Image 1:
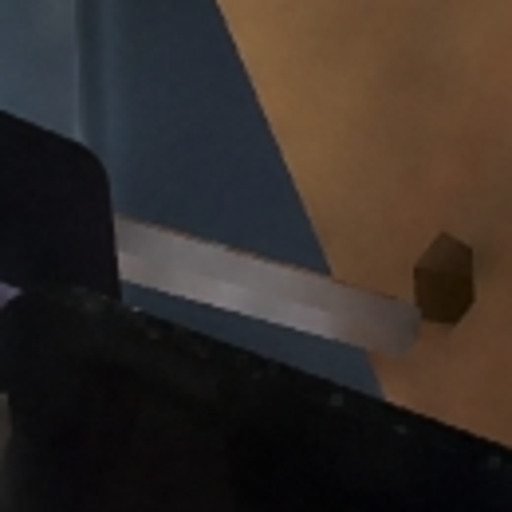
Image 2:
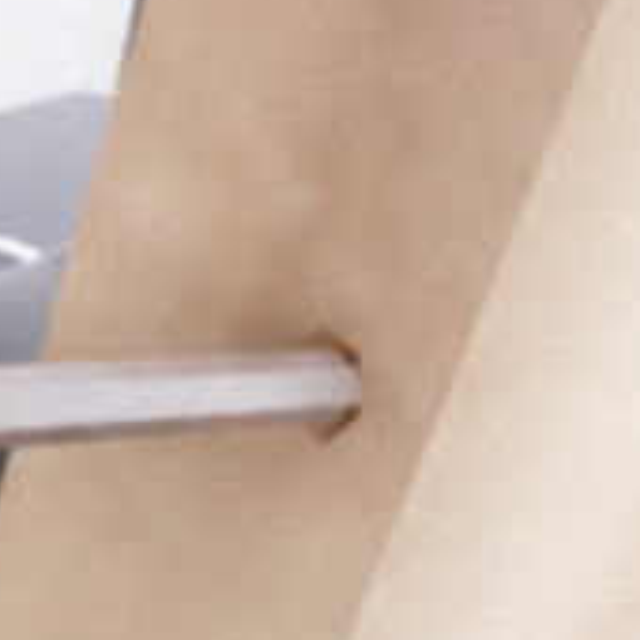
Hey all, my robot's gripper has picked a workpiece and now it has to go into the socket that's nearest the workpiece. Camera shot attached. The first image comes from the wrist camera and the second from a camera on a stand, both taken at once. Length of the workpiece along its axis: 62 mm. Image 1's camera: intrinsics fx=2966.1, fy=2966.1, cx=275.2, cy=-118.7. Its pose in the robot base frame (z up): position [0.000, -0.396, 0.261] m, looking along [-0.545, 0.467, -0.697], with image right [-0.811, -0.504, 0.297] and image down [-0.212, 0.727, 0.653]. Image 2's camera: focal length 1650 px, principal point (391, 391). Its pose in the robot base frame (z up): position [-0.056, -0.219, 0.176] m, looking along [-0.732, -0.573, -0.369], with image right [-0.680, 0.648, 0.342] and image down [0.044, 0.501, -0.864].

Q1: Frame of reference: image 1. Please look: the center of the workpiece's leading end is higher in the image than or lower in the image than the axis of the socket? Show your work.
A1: Leading end at (402, 328), socket at (443, 283)
Gap along the axis ≈ 2.4 mm
Pushed straight in, it lands at (429, 333)
Its miss has a component of 51.1 px toward the bottom of the picture
Scale that way ≈ 14.17 px/mm
Offset = 51.1 / 14.17 = 3.6 mm
Answer: Lower
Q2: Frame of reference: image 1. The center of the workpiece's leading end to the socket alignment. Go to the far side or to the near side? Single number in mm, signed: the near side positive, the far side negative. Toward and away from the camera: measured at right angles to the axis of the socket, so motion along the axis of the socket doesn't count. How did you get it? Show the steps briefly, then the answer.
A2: Image 1: leading end at (402, 328), socket at (443, 283)
Image 2: leading end at (336, 385), socket at (322, 385)
Let g be the gap along the axis, d the offset away from image 1's camera, and s the offset downward in image 1
s ≈ 3.6 mm
In image 1 it looks 2.3 mm out along the axis: 0.79 g + 0.61 d - 0.01 s = 2.3
In image 2 it looks 0.1 mm across the axis (down is positive): 0.98 d - 0.18 s = 0.1
Solving: g = 2.4 mm, d = 0.8 mm
Answer: 0.8
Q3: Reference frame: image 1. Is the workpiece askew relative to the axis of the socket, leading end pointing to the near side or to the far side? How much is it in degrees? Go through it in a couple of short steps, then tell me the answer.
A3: If it were straight, the workpiece would be seen about 53° from end-on
It's seen about 52° from end-on
Its rear end leans 53 - 52 = 1° to the near side, so its leading end points to the far side
Answer: 1° to the far side
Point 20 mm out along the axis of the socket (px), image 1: (212, 242)
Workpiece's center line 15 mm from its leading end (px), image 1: (235, 279)
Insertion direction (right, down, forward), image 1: [0.81, 0.21, 0.55]
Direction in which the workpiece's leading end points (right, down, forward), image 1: [0.78, 0.31, 0.54]
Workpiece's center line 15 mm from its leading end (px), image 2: (128, 398)
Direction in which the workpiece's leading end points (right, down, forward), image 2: [0.75, -0.05, 0.66]
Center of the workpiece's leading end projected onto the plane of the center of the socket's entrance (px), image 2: (363, 384)
